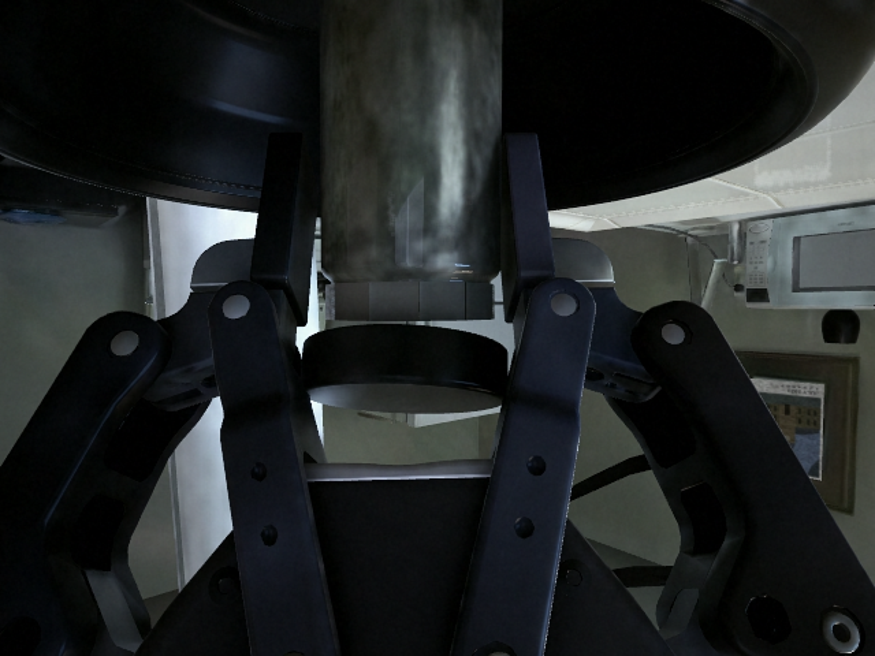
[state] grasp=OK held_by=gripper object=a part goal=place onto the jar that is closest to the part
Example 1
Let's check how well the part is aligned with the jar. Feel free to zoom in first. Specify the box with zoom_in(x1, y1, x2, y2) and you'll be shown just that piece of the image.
zoom_in(200, 210, 550, 560)
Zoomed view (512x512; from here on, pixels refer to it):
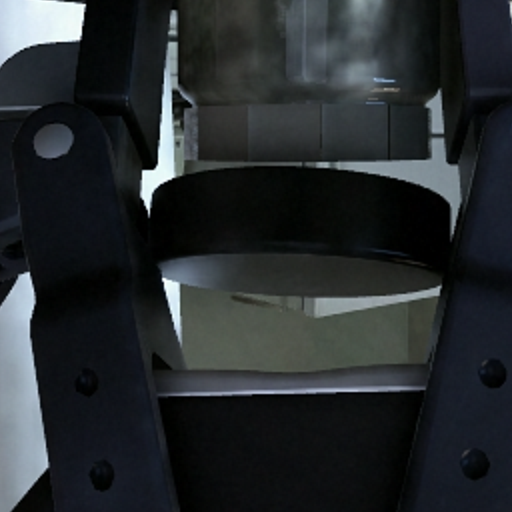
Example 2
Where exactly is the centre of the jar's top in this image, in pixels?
(309, 158)
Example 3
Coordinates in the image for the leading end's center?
(302, 205)
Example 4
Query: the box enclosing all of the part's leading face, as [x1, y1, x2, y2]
[152, 164, 451, 235]
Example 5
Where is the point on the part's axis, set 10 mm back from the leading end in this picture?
(299, 271)
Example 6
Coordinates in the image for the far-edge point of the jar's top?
(309, 156)
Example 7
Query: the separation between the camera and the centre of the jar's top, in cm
13.3 cm
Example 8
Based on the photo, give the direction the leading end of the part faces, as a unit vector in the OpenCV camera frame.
[0.03, -0.96, 0.27]
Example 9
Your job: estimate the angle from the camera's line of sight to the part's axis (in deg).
77°
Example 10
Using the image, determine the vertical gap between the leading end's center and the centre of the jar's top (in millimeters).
7 mm
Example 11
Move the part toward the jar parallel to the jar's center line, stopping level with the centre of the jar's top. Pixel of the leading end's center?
(302, 159)
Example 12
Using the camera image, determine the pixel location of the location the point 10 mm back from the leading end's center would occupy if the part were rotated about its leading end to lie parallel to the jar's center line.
(302, 271)
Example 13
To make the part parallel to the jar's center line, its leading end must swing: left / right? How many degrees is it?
Left, 3°
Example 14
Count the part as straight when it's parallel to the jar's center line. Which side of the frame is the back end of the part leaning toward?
Left
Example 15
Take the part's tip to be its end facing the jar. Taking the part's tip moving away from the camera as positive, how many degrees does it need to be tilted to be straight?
-18°
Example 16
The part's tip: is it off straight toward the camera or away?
Away, by 18°.
